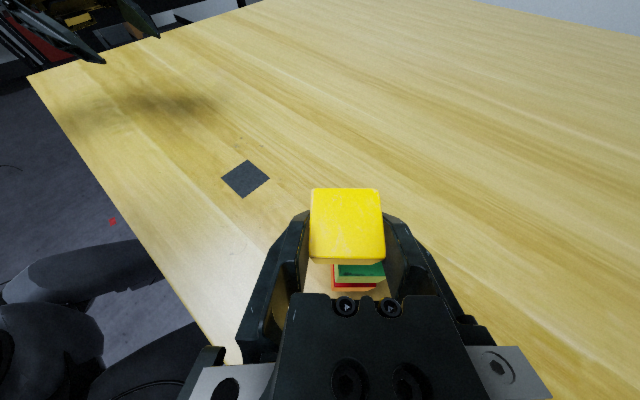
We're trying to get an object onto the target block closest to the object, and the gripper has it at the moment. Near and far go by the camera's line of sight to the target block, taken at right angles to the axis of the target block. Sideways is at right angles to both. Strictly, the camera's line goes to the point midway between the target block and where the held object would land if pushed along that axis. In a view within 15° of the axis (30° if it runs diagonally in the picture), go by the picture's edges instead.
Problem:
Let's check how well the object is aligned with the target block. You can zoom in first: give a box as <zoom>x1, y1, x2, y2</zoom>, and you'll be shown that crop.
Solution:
<zoom>260, 150, 450, 340</zoom>
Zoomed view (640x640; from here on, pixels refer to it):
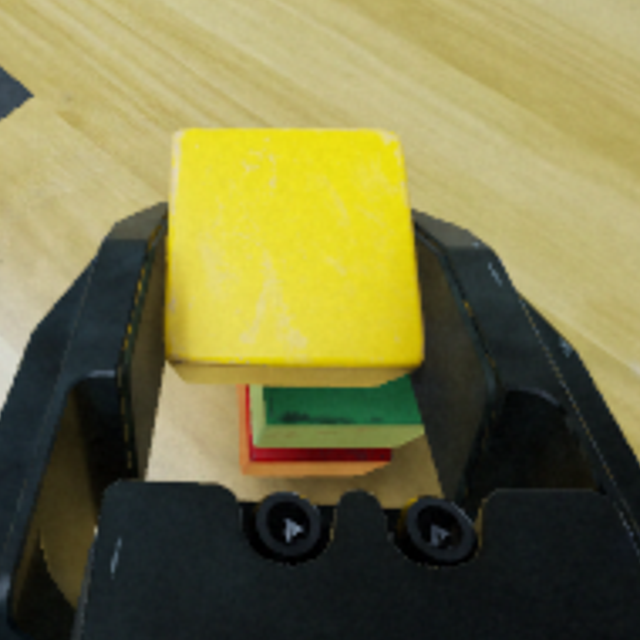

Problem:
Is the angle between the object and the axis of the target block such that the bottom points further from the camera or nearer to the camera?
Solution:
further

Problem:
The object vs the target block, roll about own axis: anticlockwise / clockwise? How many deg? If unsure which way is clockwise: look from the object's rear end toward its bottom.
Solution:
clockwise, 1.5 degrees

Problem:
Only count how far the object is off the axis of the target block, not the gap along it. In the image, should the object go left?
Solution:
No
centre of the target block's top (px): x=345, y=334
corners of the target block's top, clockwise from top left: x=257, y=255, x=415, y=255, x=447, y=424, x=265, y=425
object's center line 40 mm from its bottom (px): x=290, y=237
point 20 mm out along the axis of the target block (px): x=364, y=307
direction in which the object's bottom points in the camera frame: [0.04, 0.39, 0.92]
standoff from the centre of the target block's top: 16 mm
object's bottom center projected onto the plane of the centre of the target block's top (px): x=268, y=313
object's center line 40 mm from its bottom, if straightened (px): x=301, y=206
